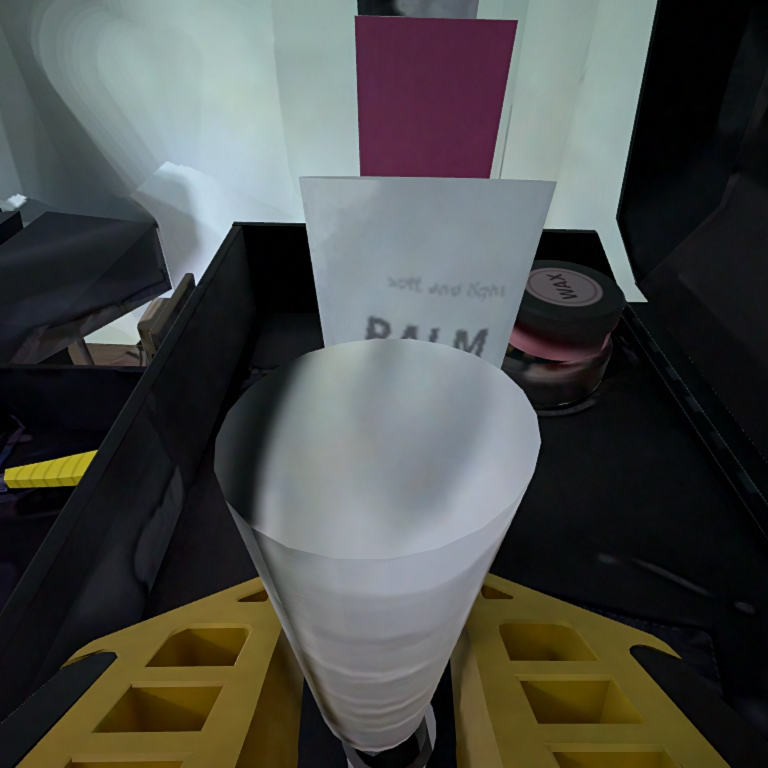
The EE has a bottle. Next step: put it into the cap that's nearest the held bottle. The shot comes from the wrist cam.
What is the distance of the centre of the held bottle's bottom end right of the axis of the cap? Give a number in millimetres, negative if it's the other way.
-4.0
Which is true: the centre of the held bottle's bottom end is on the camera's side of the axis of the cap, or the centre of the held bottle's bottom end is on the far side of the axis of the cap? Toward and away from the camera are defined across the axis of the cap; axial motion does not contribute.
Far side
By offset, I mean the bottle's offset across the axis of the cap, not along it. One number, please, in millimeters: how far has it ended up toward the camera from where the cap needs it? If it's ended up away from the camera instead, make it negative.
-1.6 mm
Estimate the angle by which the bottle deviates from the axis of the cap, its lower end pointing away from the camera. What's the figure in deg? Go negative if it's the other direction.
4
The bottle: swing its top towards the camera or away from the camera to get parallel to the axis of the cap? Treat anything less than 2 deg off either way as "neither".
Away
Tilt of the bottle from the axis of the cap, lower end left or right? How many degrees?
0 deg
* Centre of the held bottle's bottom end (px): (372, 713)
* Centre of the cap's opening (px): (388, 725)
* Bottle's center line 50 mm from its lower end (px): (374, 636)
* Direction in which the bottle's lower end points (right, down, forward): [-0.02, 0.72, 0.69]
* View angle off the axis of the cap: 16 deg
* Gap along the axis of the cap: 3.0 mm
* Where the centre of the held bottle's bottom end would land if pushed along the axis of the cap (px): (372, 717)
